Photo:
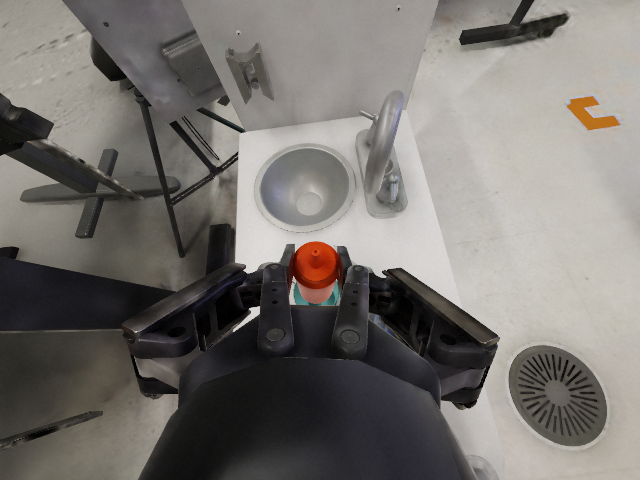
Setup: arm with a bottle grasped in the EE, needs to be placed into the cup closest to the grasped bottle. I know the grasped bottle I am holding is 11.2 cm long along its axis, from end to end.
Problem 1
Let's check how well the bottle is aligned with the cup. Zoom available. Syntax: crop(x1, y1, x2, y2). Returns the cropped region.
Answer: crop(260, 240, 360, 340)
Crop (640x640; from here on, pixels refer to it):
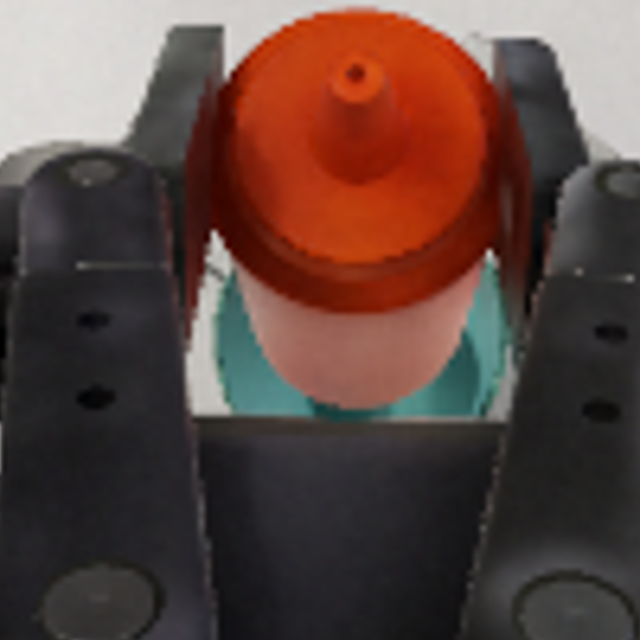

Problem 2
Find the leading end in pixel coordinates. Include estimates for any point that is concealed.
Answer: (358, 298)

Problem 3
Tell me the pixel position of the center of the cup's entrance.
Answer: (359, 331)

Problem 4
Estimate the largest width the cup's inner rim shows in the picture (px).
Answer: 290 px

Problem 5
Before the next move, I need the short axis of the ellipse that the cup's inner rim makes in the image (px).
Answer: 280 px

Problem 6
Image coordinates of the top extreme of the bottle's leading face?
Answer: (359, 192)

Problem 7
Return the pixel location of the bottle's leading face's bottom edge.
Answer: (358, 409)

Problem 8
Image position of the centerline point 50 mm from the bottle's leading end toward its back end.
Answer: (358, 227)

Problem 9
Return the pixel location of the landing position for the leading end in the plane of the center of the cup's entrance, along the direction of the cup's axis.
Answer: (360, 301)

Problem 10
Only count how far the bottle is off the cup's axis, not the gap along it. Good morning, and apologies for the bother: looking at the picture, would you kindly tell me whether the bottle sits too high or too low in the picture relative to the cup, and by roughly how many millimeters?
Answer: Too high, by 4.8 mm

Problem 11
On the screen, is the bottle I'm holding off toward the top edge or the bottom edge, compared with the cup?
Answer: top

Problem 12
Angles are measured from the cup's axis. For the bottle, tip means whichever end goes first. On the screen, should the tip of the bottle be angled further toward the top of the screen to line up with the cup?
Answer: Yes

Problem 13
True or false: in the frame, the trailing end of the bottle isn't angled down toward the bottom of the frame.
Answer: True

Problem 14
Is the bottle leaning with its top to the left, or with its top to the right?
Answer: Top to the right

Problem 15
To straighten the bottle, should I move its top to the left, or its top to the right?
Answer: Top to the left
